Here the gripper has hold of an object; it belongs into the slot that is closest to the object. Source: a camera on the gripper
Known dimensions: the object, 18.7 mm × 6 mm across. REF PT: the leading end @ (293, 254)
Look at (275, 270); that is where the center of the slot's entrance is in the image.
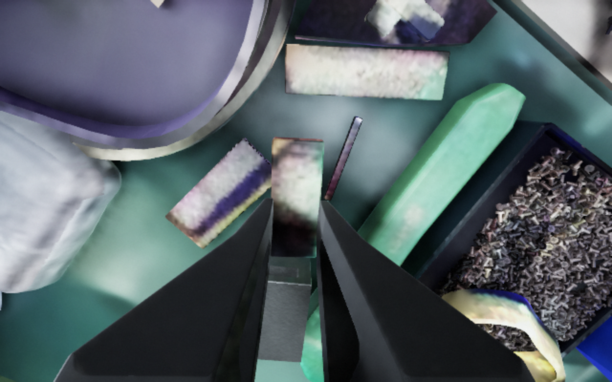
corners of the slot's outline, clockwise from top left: (253, 264), (298, 268), (298, 277), (250, 273)
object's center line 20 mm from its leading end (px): (295, 208)
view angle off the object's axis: 60°
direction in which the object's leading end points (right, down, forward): [-0.05, 0.95, 0.30]
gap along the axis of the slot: 9 mm
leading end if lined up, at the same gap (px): (277, 252)
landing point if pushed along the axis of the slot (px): (291, 272)
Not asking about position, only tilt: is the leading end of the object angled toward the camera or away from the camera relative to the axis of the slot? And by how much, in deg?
0°
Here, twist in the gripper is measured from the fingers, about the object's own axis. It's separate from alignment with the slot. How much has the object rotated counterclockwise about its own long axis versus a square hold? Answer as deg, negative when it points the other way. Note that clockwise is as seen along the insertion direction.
-1
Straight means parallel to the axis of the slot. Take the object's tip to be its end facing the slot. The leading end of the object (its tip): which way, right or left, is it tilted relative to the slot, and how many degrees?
Right, 3°
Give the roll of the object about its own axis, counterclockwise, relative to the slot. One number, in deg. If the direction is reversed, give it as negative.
1
